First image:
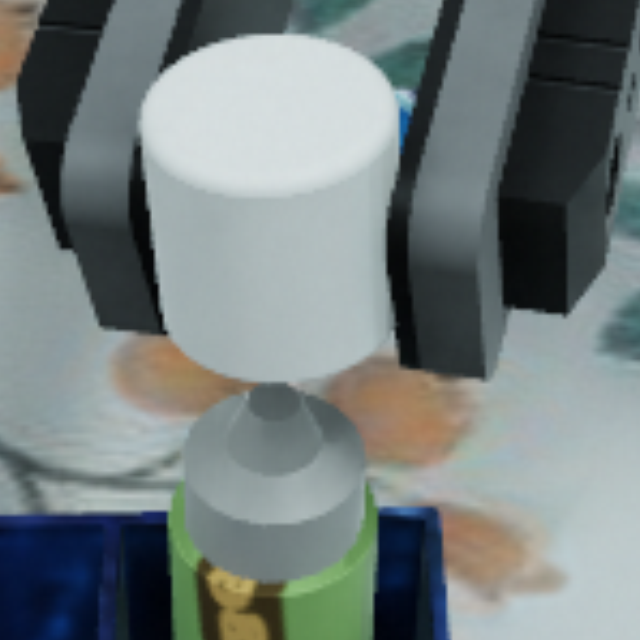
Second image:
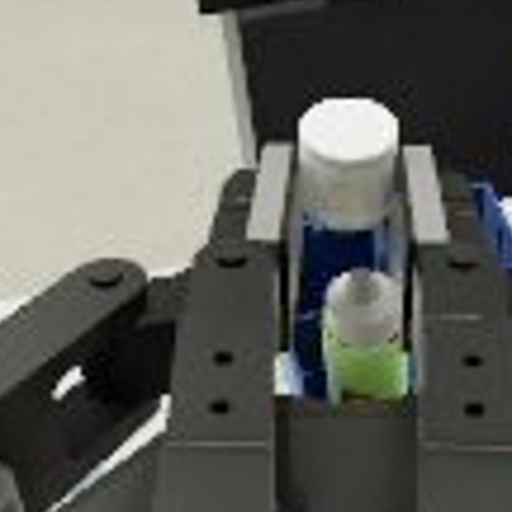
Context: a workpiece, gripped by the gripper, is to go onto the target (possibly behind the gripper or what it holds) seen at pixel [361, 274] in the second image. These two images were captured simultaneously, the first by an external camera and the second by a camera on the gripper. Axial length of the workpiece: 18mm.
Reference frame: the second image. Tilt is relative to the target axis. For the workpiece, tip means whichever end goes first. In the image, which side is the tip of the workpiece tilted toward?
Left
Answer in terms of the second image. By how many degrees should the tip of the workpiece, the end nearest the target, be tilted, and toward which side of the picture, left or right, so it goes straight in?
4.0° to the right
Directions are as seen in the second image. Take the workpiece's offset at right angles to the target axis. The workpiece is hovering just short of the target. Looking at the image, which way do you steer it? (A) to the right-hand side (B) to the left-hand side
A
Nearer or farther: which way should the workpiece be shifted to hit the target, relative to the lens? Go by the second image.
Nearer
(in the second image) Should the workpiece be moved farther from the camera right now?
No
